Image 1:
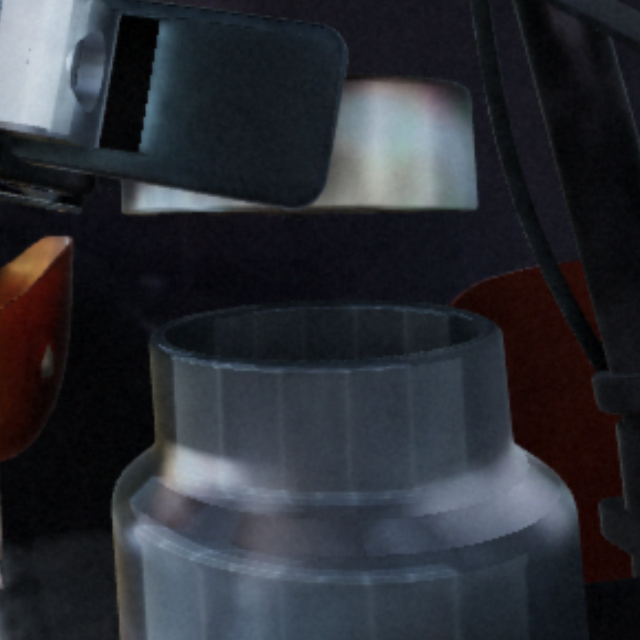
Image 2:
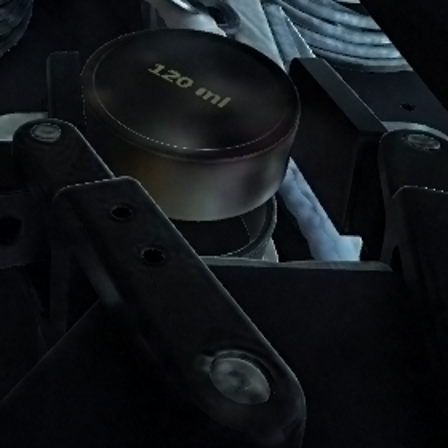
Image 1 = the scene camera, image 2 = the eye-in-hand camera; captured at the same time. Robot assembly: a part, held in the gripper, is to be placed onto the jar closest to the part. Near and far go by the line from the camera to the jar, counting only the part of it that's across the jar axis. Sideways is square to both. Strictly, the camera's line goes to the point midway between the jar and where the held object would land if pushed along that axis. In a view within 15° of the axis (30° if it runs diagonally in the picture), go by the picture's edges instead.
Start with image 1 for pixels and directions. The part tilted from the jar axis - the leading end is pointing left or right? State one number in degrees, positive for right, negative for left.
-2.6

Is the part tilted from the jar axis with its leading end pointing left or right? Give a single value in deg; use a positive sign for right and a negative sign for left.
-2.6

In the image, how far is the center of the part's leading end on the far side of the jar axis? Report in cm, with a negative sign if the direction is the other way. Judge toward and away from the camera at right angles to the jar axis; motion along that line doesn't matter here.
0.43

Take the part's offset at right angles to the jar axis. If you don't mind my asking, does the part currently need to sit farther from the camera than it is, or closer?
closer

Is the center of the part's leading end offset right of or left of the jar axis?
left

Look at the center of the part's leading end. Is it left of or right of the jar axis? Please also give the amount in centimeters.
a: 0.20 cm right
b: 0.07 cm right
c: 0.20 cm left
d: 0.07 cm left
c

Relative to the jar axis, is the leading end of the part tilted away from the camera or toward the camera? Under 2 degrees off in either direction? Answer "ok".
toward

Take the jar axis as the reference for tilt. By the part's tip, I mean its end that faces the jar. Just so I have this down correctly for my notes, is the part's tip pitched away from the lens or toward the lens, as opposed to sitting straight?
Toward
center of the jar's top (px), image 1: [317, 324]
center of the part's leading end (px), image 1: [292, 213]
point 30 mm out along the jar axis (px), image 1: [297, 105]
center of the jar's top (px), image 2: [183, 183]
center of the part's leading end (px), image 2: [179, 142]
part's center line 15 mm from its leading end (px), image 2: [187, 89]
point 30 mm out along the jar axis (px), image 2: [211, 88]
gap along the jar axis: 1.50 cm
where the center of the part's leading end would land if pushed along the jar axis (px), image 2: [167, 188]
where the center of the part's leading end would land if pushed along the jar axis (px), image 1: [302, 319]

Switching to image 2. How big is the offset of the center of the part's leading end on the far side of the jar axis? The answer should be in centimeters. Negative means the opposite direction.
-0.33
